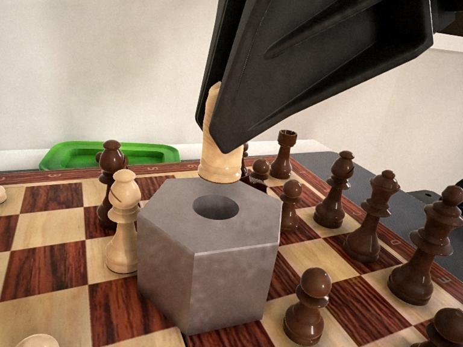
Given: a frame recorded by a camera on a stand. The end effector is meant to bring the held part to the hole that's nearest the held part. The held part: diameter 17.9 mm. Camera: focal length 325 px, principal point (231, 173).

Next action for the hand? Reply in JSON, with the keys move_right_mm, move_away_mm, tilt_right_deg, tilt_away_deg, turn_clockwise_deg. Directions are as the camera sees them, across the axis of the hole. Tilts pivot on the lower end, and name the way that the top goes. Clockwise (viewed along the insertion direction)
{"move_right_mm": 0.1, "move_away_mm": -11.2, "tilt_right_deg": -1, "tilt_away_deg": -2, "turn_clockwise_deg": 0}
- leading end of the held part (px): (219, 174)
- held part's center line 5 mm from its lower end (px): (220, 163)
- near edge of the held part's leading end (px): (218, 183)
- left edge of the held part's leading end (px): (197, 171)
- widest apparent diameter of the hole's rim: 47 px
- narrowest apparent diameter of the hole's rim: 25 px
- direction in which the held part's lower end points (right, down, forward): [-0.13, 0.91, 0.40]
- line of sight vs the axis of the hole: 58 degrees
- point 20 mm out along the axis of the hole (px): (221, 160)
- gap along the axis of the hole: 9 mm
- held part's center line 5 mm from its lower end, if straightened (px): (220, 163)
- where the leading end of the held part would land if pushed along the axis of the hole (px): (217, 192)
